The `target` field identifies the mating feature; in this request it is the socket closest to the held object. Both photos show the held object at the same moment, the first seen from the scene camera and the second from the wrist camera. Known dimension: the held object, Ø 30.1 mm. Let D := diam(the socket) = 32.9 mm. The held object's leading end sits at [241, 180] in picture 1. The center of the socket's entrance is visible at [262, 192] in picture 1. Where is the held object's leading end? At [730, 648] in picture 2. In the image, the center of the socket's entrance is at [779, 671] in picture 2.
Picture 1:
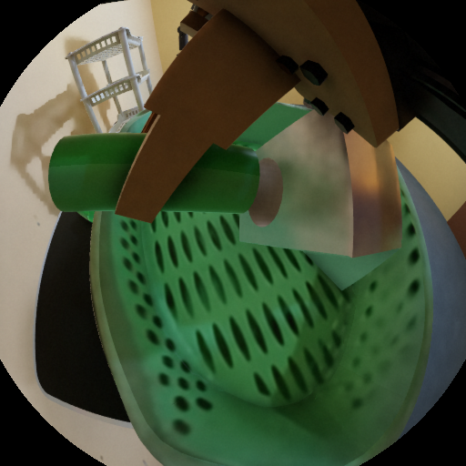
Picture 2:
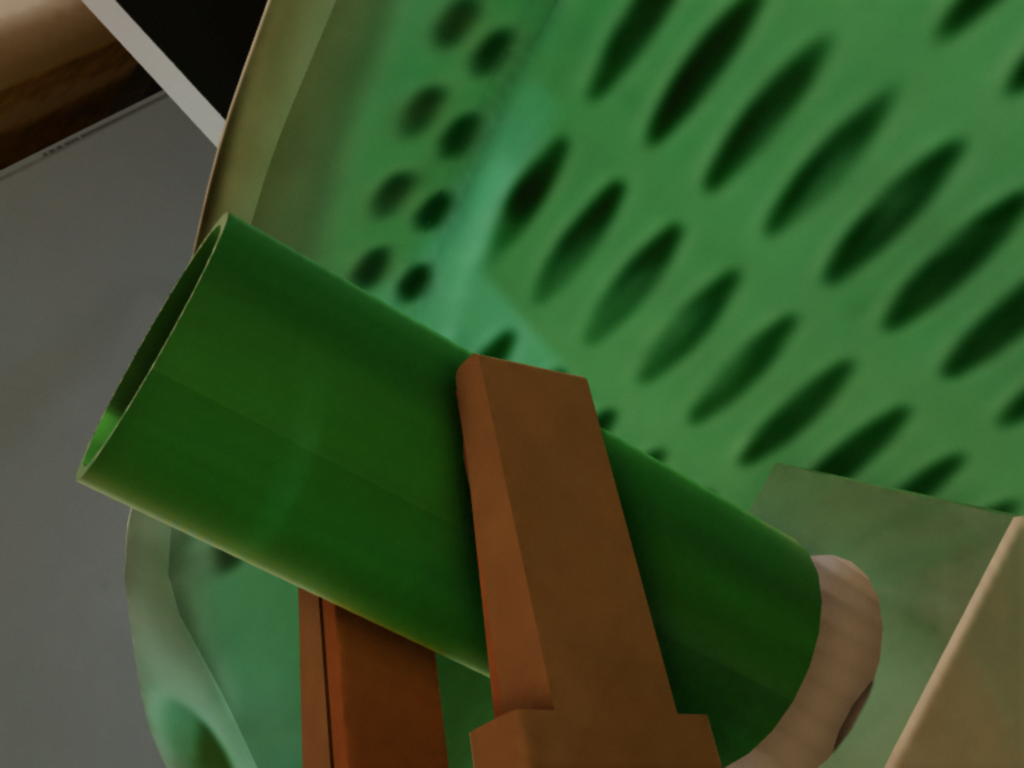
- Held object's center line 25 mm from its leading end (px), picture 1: [185, 174]
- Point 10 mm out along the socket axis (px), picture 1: [242, 189]
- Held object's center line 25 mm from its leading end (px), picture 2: [562, 559]
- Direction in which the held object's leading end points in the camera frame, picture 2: [0.82, 0.47, 0.33]
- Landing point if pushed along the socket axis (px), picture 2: [795, 687]
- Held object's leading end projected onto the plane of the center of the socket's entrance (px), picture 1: [262, 183]
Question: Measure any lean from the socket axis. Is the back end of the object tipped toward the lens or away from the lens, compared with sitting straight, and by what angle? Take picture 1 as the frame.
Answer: Toward the lens, 3°
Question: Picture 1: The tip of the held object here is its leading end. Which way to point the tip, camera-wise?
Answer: Toward the camera.
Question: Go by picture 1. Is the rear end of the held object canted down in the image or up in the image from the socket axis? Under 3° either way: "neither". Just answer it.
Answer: neither
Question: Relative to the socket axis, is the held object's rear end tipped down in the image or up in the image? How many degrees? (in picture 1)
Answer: 1° up
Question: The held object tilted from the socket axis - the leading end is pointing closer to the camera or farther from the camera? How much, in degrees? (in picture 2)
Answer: 0°
